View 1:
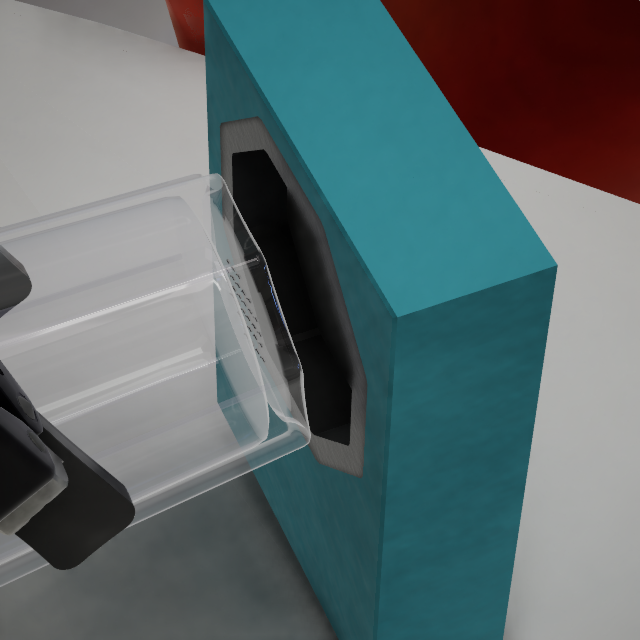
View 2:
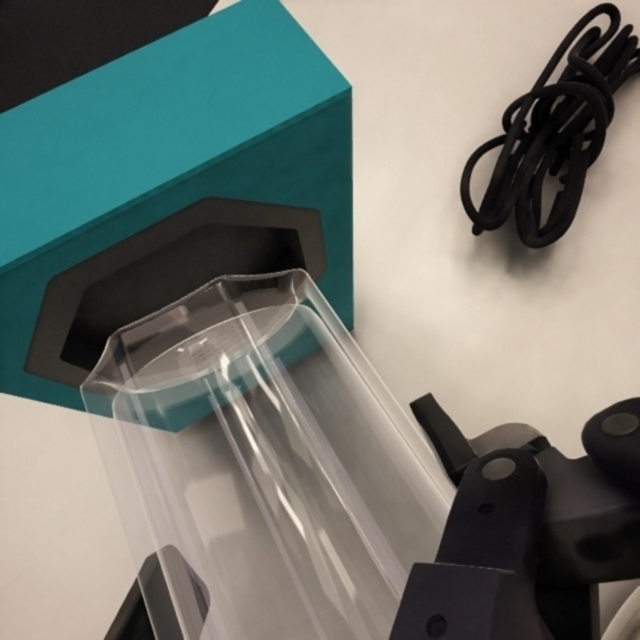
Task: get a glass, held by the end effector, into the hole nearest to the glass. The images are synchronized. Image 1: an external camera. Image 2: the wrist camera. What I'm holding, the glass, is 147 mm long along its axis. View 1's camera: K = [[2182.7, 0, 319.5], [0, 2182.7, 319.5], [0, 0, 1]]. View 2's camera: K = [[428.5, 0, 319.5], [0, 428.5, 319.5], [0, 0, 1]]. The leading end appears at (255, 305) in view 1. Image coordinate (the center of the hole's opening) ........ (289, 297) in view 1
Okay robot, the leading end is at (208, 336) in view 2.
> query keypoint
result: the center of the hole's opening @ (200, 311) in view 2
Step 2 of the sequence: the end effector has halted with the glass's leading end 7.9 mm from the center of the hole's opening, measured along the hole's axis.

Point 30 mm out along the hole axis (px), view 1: (168, 335)
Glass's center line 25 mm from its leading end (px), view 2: (246, 412)
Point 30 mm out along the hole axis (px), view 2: (245, 398)
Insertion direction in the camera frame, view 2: [-0.50, -0.80, 0.33]
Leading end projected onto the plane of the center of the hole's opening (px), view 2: (197, 315)
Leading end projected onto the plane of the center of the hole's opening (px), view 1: (287, 295)
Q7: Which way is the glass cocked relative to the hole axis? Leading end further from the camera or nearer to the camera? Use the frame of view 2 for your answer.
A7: Nearer
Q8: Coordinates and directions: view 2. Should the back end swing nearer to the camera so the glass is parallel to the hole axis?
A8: Yes
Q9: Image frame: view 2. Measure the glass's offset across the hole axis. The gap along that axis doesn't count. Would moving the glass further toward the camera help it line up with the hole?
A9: Yes
